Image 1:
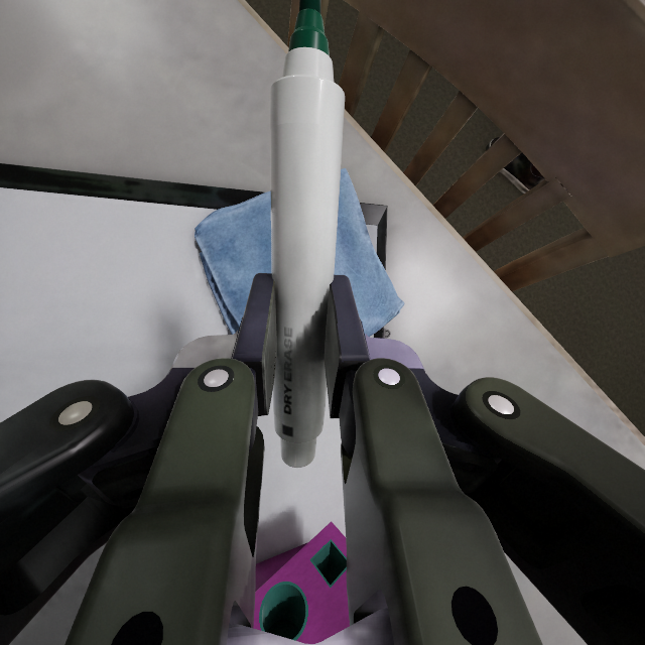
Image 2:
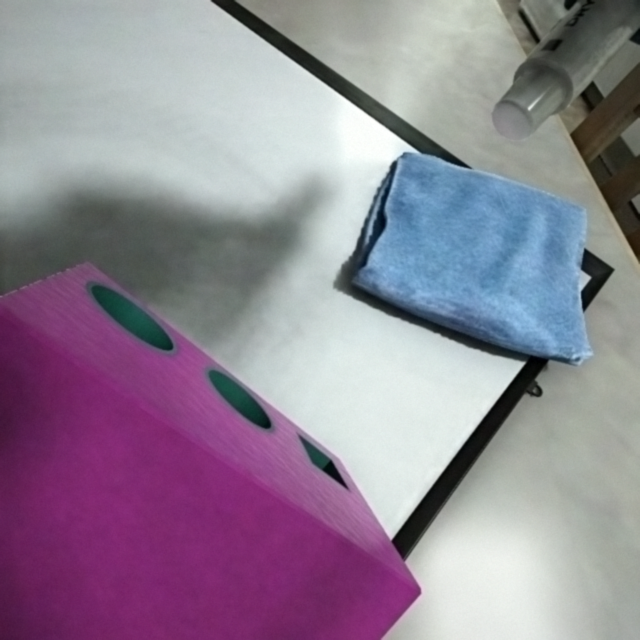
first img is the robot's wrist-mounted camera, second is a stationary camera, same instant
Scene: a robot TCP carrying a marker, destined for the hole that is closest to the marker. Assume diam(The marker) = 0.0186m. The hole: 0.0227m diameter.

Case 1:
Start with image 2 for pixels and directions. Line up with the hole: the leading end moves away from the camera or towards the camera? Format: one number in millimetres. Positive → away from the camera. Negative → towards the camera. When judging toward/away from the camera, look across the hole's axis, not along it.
1.3
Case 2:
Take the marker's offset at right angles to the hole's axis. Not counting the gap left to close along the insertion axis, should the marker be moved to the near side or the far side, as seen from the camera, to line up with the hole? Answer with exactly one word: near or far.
far
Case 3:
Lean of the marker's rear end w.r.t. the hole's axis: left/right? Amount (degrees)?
1 degree left
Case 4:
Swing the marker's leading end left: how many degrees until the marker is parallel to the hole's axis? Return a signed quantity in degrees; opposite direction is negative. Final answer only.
1
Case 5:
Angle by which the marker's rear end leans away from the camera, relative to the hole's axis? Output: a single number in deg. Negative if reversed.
1
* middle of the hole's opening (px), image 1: (284, 611)
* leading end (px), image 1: (298, 454)
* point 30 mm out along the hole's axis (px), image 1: (285, 576)
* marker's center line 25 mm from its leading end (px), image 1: (299, 400)
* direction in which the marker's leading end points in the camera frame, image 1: [-0.05, 0.94, 0.33]
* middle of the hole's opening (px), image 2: (240, 398)
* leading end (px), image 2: (510, 123)
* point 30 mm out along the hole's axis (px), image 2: (315, 318)
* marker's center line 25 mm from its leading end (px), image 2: (565, 61)
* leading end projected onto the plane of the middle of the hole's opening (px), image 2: (246, 405)
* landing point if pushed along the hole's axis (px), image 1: (289, 612)
